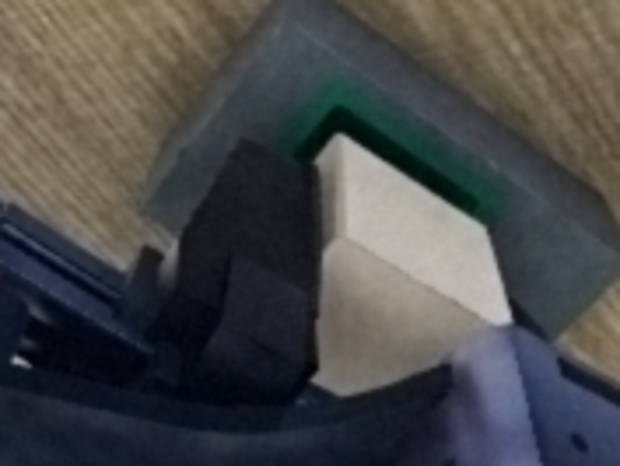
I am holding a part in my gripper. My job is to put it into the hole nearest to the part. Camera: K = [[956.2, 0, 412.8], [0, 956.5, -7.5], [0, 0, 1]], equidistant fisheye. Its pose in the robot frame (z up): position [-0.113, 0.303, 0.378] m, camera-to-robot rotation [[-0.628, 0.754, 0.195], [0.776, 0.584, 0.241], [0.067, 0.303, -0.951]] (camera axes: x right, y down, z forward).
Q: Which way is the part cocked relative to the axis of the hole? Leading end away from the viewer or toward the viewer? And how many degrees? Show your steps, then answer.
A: Leading end at (359, 246)
20 mm back along its center line: (364, 319)
If it were straight, that would be at (362, 321)
The difference has a component of 1.7 px toward the viewer
At about 5.54 px/mm, that's 1.7 / 5.54 = 0.3 mm
Its tail end leans asin(0.3 / 20) = 1° that way, so its leading end points away from the viewer
Answer: Away, 1 degree

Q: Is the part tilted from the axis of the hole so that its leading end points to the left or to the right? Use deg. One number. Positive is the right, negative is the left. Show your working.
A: Leading end at (359, 246)
20 mm back along its center line: (364, 319)
If it were straight, that would be at (362, 321)
The difference has a component of 2.0 px to the right
At about 7.09 px/mm, that's 2.0 / 7.09 = 0.3 mm
Its tail end leans asin(0.3 / 20) = 1° that way, so its leading end points to the left
Answer: -1

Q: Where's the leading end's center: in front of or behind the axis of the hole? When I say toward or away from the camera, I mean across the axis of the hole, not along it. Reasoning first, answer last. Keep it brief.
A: Leading end at (359, 246), hole at (356, 215)
Gap along the axis ≈ 12.1 mm
Pushed straight in, it lands at (358, 207)
Its miss has a component of 8.0 px toward the viewer
Scale that way ≈ 5.0 px/mm
Offset = 8.0 / 5.0 = 1.6 mm
Answer: In front

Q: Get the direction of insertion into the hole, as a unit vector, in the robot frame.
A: [0.00, 0.00, -1.00]

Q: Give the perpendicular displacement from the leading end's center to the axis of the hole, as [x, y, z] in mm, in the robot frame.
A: [1.6, 0.6, 0.0]

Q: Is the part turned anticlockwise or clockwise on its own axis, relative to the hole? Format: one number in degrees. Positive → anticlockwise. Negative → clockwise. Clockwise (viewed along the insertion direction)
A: 1

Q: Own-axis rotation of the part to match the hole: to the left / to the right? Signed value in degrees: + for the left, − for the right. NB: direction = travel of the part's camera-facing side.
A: -1
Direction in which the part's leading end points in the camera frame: [-0.08, -0.29, 0.95]
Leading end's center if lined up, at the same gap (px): (357, 254)
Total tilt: 1 degree
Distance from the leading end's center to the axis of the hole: 1.7 mm
